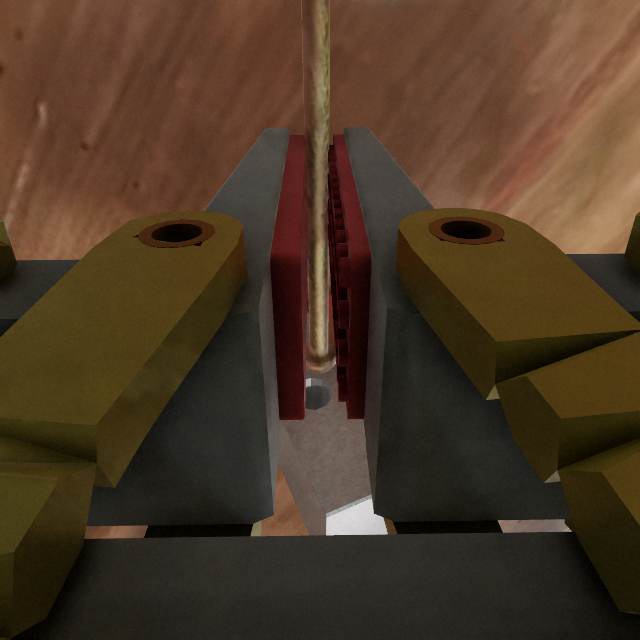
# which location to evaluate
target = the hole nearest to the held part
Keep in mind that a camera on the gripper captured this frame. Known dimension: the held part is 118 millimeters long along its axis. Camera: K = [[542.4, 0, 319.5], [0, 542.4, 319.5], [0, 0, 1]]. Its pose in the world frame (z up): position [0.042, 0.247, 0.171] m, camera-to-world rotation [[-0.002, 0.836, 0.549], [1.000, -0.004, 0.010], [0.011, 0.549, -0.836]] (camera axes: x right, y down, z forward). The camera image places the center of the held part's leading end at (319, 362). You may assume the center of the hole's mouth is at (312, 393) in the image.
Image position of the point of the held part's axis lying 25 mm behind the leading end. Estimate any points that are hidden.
(318, 283)
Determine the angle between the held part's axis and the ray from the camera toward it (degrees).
44.4
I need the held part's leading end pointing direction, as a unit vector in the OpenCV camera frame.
[0.01, 0.75, 0.66]
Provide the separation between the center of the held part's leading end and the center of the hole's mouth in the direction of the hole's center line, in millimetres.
12
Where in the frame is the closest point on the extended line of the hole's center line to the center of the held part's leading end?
(312, 364)
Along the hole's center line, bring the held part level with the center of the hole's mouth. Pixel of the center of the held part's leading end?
(319, 391)
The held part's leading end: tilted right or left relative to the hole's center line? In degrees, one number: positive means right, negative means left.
0.6
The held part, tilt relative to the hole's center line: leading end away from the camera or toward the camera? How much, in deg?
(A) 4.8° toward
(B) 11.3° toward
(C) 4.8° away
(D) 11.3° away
A
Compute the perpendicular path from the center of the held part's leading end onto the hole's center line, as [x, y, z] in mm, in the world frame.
[0.1, -1.7, 0.7]
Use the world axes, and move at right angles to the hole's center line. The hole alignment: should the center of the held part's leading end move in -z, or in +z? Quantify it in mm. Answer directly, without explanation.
1 mm +z
